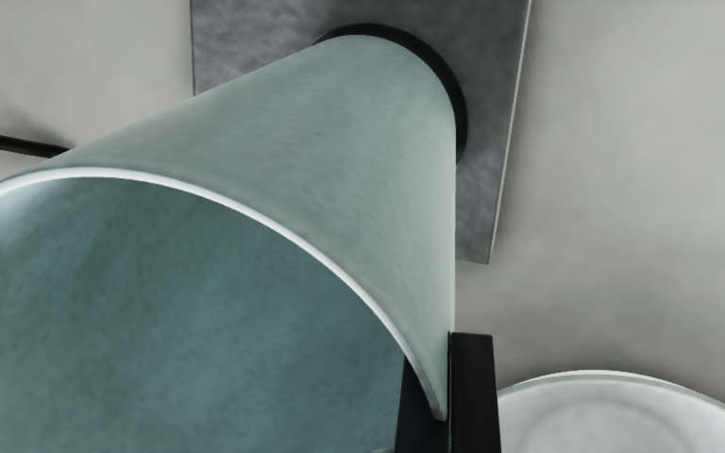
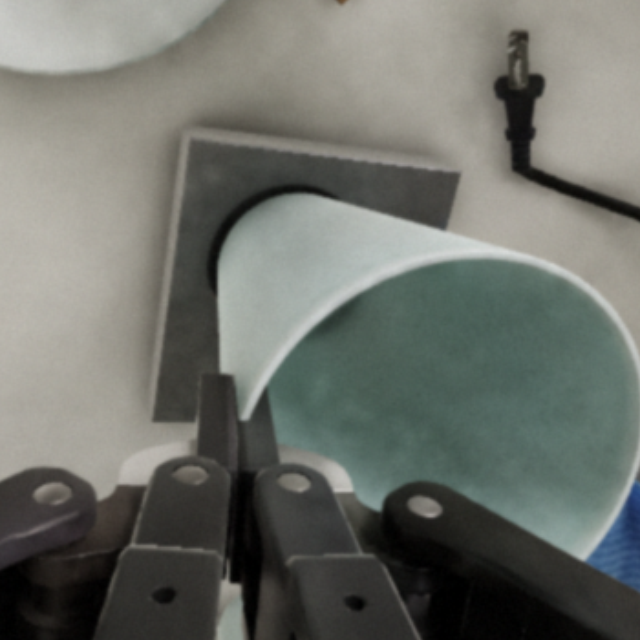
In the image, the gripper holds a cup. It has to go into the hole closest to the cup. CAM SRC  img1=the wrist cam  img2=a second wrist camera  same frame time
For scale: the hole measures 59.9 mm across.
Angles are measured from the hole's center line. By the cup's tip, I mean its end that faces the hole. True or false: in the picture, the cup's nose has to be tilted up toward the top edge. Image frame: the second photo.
True

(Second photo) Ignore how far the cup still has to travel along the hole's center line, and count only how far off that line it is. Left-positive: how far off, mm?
-0.9 mm

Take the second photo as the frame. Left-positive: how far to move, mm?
0.9 mm
